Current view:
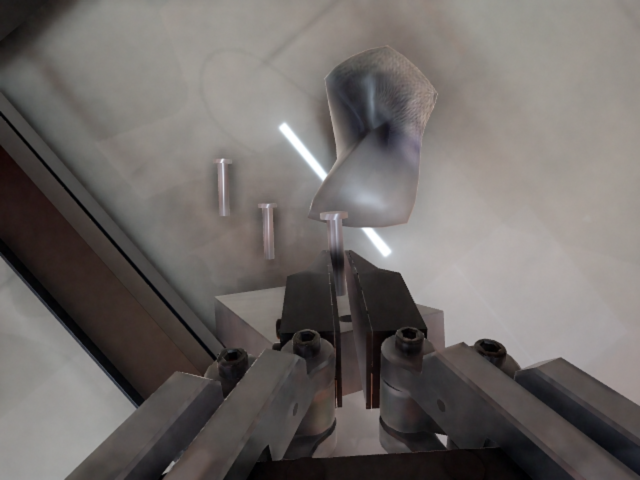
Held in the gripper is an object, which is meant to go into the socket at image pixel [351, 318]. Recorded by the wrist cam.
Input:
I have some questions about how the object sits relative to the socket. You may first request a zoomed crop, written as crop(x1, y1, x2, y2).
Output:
crop(280, 190, 420, 330)
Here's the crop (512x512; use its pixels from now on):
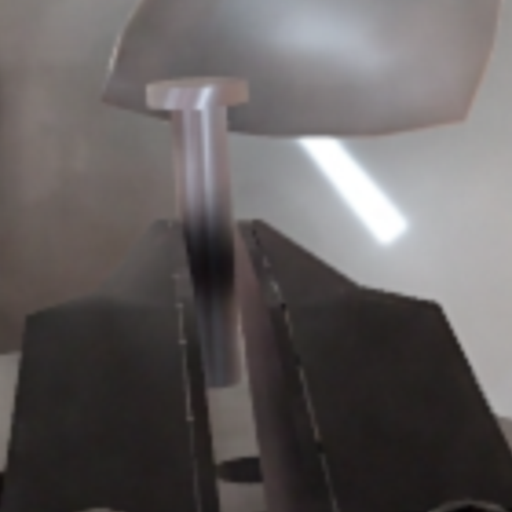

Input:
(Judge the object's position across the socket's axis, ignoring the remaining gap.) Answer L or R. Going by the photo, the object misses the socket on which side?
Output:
L

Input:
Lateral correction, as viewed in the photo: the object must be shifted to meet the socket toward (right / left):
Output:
Right

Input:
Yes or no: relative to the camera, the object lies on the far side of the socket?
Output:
Yes

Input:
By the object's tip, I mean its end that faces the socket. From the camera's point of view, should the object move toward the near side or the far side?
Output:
Toward the near side.
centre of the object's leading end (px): (215, 380)
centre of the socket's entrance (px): (261, 469)
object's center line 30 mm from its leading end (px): (196, 82)
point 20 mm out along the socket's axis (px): (249, 257)
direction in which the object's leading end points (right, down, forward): [0.07, 0.98, 0.16]
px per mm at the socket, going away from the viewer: 2.9
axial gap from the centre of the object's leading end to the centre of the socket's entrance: 7 mm
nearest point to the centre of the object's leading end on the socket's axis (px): (257, 398)
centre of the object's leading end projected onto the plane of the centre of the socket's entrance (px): (219, 446)
